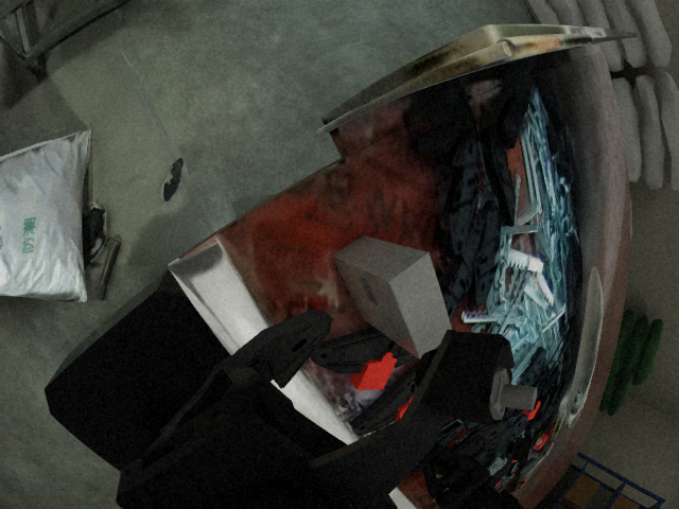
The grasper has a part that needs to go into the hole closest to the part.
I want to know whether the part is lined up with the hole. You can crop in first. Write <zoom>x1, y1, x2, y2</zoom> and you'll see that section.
<zoom>240, 210, 420, 390</zoom>
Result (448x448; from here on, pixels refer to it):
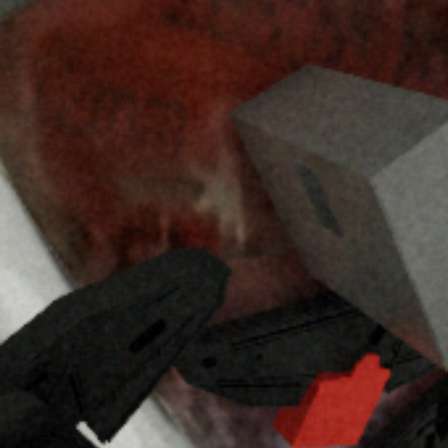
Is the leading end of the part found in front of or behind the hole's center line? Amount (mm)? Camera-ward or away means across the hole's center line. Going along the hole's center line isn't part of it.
Hard to tell from this view: probably between 4.0 mm in front and 7.0 mm behind. A closer look or another angle would help.
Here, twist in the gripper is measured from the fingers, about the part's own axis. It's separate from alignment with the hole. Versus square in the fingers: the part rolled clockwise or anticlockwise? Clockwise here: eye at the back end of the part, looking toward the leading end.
clockwise
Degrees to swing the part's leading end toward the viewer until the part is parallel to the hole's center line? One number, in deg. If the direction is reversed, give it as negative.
8
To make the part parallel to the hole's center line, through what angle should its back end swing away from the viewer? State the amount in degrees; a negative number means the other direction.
8
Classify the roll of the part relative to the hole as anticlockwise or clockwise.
clockwise
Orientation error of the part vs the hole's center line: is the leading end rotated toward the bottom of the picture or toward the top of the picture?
up
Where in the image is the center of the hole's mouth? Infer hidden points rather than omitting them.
(317, 198)
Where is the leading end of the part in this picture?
(218, 259)
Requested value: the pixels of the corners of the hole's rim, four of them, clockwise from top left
(291, 159), (313, 170), (344, 238), (321, 224)
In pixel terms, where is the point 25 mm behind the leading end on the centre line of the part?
(149, 318)
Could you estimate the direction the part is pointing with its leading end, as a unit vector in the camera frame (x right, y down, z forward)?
[0.71, -0.57, 0.42]
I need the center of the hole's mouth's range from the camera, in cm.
20.6 cm
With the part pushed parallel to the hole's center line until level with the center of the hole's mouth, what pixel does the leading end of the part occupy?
(310, 196)
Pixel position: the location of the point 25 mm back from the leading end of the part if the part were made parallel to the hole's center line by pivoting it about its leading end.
(141, 309)
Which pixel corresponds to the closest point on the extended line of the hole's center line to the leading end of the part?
(224, 262)
